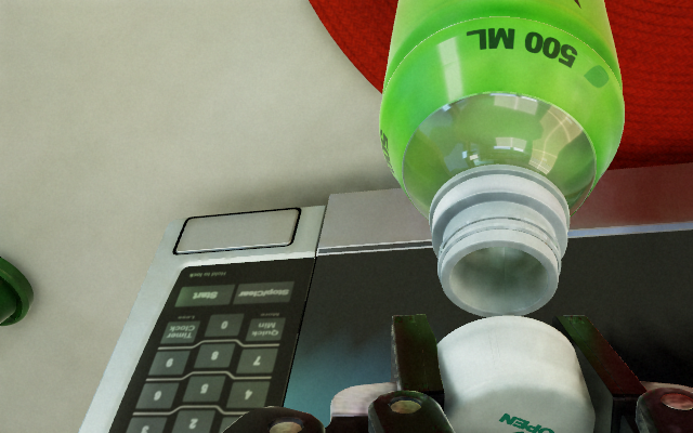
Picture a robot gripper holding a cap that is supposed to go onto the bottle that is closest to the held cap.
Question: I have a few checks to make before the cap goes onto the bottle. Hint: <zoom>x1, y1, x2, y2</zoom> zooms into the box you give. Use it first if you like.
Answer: <zoom>333, 73, 693, 433</zoom>
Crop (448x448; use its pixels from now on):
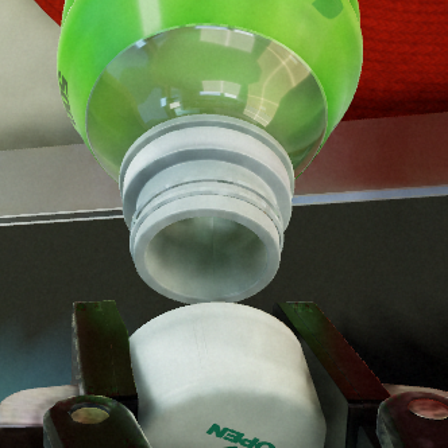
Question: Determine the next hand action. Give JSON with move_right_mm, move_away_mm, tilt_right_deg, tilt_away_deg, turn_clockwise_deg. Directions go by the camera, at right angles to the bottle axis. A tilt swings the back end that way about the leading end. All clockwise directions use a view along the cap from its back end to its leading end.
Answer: {"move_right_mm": 0.0, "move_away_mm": 2.0, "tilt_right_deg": -9, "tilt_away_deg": 7, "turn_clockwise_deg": 0}
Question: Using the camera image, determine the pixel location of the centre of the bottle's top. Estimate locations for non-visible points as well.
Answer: x=205, y=260
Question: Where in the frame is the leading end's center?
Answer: x=206, y=370
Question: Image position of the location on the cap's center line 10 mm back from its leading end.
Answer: x=216, y=418
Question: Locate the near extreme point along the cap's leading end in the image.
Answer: x=204, y=298
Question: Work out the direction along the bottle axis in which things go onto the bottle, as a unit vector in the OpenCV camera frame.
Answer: [0.13, -0.67, 0.73]
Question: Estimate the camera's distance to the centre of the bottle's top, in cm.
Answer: 18.1 cm
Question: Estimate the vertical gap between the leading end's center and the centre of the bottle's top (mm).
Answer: 25 mm
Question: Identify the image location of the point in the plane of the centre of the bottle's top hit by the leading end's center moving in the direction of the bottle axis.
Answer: x=206, y=252
